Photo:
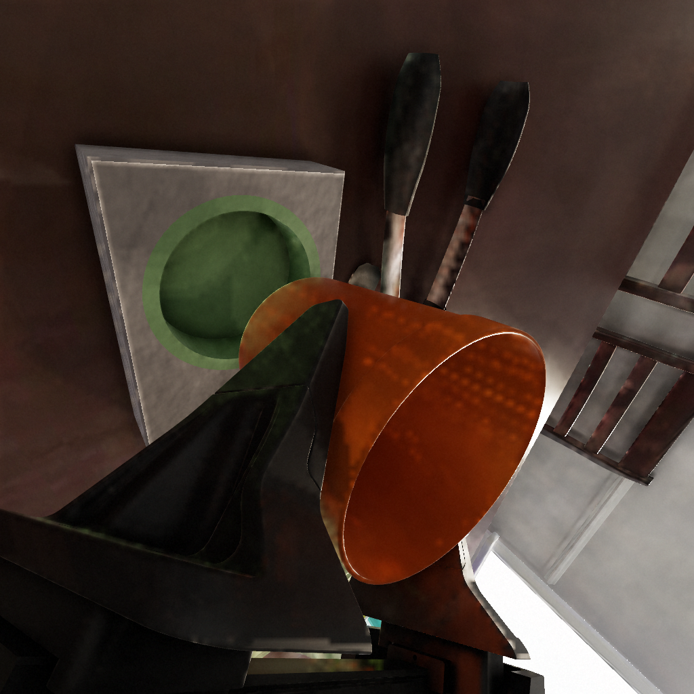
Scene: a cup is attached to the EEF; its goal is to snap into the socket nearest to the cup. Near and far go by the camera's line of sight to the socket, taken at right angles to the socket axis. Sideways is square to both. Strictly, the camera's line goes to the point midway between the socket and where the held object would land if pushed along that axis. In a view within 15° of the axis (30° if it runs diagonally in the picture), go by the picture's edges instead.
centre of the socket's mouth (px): (244, 291)
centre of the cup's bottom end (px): (306, 346)
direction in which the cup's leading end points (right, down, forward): [-0.56, -0.37, 0.74]
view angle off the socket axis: 33 deg
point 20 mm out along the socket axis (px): (264, 310)
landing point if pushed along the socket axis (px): (271, 314)
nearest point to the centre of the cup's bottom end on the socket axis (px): (279, 324)
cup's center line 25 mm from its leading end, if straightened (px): (340, 377)
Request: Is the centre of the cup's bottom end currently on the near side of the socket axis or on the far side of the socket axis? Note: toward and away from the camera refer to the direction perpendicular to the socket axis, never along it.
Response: far side
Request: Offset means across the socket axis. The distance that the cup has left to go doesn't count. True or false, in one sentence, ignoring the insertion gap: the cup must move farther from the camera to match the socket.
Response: False, it must not move farther from the camera.
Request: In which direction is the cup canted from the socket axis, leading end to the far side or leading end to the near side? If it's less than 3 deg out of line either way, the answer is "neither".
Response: far side
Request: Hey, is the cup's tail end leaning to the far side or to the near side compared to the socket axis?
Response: near side
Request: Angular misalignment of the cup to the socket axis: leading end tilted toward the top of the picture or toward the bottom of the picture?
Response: down
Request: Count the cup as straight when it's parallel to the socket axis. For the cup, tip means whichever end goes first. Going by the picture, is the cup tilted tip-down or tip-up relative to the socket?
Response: tip-down
